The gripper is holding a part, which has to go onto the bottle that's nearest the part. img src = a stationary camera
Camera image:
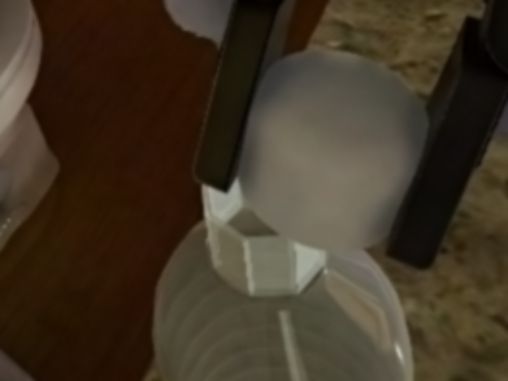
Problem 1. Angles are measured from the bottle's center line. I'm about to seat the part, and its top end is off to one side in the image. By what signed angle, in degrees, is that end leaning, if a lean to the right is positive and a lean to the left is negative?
11°
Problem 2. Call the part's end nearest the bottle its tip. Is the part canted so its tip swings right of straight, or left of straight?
Left
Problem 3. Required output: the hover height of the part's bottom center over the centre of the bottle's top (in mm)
5.2
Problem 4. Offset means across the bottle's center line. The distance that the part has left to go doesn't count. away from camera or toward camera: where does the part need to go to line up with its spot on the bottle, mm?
away from camera, 0.9 mm
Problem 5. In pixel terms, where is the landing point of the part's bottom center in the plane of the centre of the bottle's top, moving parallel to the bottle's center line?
(317, 197)
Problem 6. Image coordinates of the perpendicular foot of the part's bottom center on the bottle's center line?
(258, 175)
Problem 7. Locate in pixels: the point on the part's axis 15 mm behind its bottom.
(333, 128)
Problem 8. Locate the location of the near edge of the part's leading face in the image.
(324, 252)
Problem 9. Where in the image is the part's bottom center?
(317, 180)
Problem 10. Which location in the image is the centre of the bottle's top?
(260, 192)
